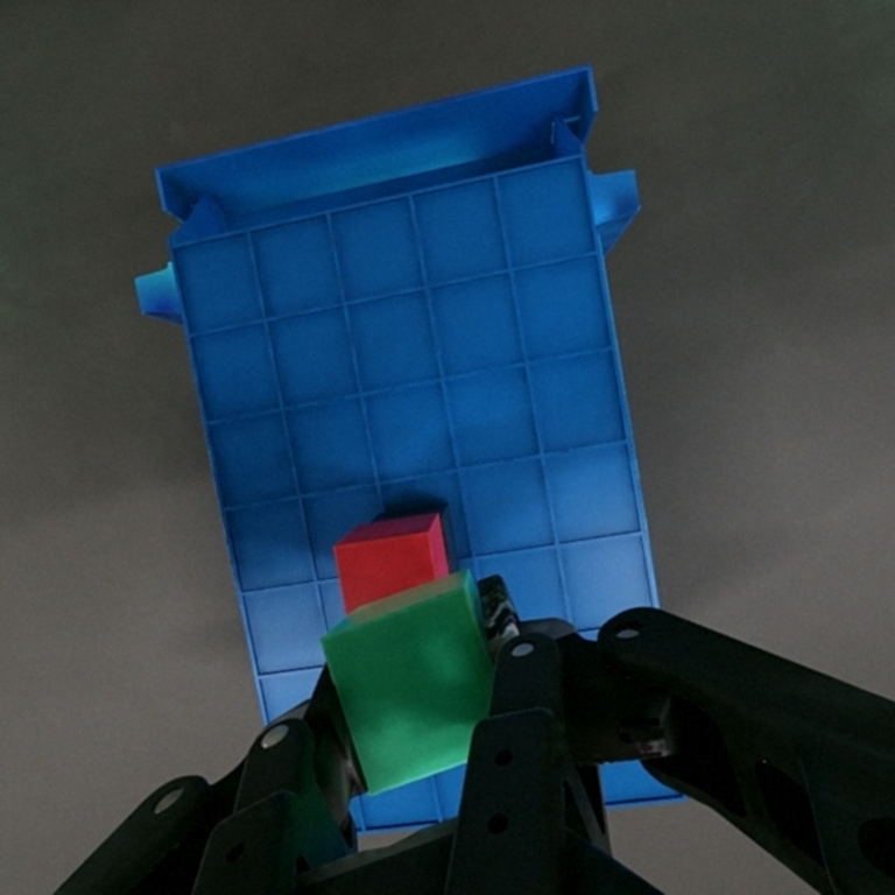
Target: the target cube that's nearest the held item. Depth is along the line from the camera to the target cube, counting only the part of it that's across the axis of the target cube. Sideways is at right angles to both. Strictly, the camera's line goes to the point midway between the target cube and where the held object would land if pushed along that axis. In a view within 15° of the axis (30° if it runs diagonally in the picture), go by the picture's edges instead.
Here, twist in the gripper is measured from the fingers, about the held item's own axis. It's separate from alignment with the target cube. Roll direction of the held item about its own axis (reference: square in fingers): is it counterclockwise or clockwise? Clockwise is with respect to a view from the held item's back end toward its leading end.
Clockwise
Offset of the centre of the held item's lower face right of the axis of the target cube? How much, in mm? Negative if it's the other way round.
20.0
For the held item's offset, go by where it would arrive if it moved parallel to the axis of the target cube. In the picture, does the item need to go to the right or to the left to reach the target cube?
It needs to go to the left.
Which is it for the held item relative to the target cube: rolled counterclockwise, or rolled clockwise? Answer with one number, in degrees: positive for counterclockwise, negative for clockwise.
11
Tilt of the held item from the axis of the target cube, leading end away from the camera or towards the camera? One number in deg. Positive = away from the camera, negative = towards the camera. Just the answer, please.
10
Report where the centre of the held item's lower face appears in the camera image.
(432, 646)
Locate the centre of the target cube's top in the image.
(388, 586)
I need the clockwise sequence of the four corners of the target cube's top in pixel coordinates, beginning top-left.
(332, 545), (429, 530), (446, 628), (349, 641)
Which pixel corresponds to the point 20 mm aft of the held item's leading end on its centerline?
(424, 668)
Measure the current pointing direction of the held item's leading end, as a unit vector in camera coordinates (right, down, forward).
[0.07, 0.12, 0.99]
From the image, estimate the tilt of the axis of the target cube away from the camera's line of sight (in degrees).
22
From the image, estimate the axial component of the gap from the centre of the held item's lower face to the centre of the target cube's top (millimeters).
31.7
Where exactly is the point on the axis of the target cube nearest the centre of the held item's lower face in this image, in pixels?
(367, 623)
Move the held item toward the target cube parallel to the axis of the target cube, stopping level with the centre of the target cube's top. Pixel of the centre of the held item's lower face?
(442, 604)
